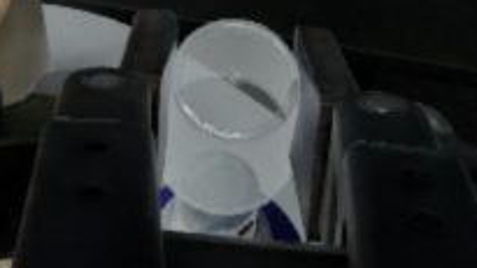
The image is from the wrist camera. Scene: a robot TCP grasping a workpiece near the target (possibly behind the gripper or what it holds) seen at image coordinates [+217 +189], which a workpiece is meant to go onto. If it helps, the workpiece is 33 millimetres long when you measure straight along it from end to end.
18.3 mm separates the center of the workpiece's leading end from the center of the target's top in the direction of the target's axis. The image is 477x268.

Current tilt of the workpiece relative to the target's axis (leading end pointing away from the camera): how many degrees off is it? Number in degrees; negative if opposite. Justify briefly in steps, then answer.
If it were straight, the workpiece would be seen about 25° from end-on
It's seen about 18° from end-on
Its rear end leans 25 - 18 = 7° closer to the camera, so its leading end points farther from the camera
So: 7

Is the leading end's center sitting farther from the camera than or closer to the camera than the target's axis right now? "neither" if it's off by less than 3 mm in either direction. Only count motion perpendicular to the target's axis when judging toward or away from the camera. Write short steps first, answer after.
Leading end at [224, 142], target at [217, 189]
Gap along the axis ≈ 18.3 mm
Pushed straight on, it lands at [219, 180]
Its miss has a component of 8.9 px farther from the camera
Scale that way ≈ 4.66 px/mm
Offset = 8.9 / 4.66 = 1.9 mm
So: neither

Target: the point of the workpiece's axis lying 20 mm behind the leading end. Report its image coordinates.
[230, 105]

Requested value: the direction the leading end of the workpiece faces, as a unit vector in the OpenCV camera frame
[-0.01, 0.52, 0.85]

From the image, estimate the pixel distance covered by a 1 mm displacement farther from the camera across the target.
4.7
